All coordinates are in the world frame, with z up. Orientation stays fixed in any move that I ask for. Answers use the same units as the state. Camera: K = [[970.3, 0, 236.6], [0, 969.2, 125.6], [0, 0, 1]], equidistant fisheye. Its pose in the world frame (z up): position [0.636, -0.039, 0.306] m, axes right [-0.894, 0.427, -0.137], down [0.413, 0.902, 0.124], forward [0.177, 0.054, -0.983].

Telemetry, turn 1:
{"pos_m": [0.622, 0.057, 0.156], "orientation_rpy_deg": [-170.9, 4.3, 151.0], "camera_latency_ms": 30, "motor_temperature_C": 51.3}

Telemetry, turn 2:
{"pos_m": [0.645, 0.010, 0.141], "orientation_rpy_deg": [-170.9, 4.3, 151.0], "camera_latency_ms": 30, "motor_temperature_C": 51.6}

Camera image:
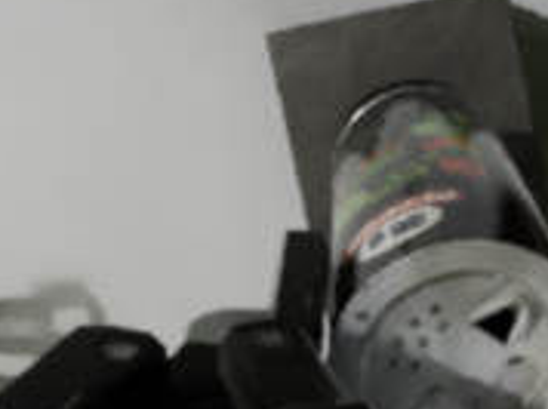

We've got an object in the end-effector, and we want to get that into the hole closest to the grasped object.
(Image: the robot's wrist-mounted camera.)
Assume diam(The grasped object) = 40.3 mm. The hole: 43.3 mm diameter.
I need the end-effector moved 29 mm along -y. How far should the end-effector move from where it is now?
[0.000, -0.029, 0.000]
